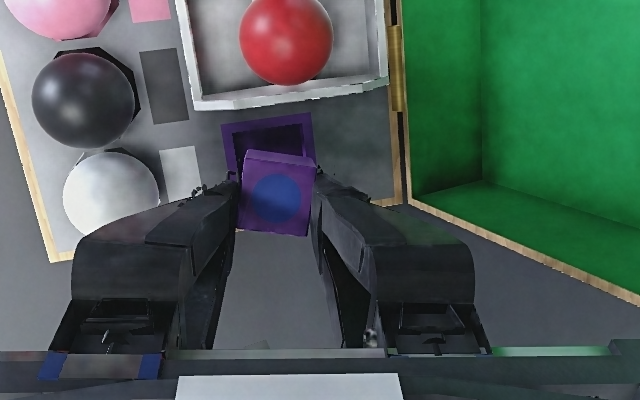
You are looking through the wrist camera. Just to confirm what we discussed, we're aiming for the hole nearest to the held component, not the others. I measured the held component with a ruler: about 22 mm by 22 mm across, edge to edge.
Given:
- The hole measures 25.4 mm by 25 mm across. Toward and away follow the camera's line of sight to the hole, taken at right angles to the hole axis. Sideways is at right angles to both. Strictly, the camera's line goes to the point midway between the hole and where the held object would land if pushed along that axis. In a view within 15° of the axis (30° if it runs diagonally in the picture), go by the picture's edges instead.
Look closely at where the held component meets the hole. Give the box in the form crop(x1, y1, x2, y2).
crop(180, 60, 390, 270)
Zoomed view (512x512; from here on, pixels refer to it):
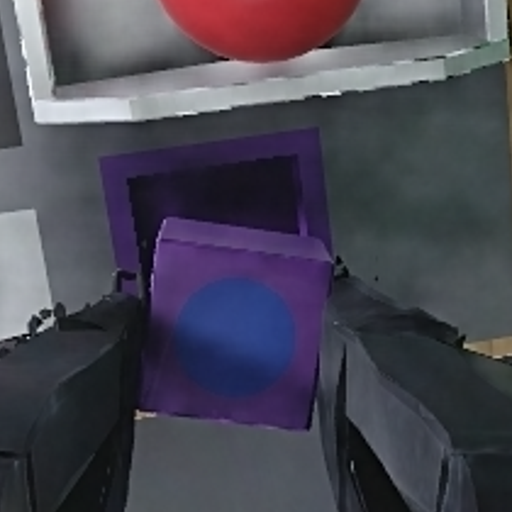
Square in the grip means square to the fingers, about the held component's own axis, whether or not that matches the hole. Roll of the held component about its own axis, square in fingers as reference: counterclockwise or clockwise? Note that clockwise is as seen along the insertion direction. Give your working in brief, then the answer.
Across its leading end, its midline runs from (154, 294) to (311, 315)
Square in the fingers, that would run from (153, 303) to (312, 306)
So it's rolled about 7° clockwise
So: clockwise
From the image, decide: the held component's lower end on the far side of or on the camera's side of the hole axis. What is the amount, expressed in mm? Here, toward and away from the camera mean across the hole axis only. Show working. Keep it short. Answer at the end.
Leading end at (233, 305), hole at (224, 249)
Gap along the axis ≈ 13.7 mm
Pushed straight in, it lands at (222, 280)
Its miss has a component of 27.4 px away from the camera
Scale that way ≈ 6.55 px/mm
Offset = 27.4 / 6.55 = 4.2 mm
So: 4.2 mm to the far side
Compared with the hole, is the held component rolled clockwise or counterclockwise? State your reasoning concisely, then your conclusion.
Across its leading end, its midline runs from (154, 294) to (311, 315)
Matched to the hole, that would run from (154, 314) to (312, 295)
So it's rolled about 15° clockwise
So: clockwise
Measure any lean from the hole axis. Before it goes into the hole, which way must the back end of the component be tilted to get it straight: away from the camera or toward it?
The back end must be tilted 7° away from the camera.
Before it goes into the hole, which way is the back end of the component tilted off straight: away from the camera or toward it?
The back end is tilted 7° toward the camera.
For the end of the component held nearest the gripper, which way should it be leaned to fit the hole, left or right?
right
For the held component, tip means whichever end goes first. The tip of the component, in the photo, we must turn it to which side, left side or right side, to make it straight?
left
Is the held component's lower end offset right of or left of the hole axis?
left
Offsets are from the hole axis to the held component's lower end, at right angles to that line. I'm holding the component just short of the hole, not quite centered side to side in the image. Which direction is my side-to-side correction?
Rightward.
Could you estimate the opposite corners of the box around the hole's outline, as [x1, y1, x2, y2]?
[126, 155, 316, 342]
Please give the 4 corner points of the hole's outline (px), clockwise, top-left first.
(126, 177), (300, 155), (316, 318), (149, 342)
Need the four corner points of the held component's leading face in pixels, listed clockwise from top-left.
(164, 215), (323, 238), (300, 391), (144, 371)
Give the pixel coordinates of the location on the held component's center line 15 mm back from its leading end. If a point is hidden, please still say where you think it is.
(234, 326)
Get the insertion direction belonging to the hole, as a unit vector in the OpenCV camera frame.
[-0.19, -0.29, 0.94]
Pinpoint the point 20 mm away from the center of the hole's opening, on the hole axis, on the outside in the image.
(240, 283)
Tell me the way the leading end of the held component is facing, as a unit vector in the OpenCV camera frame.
[-0.09, -0.21, 0.97]
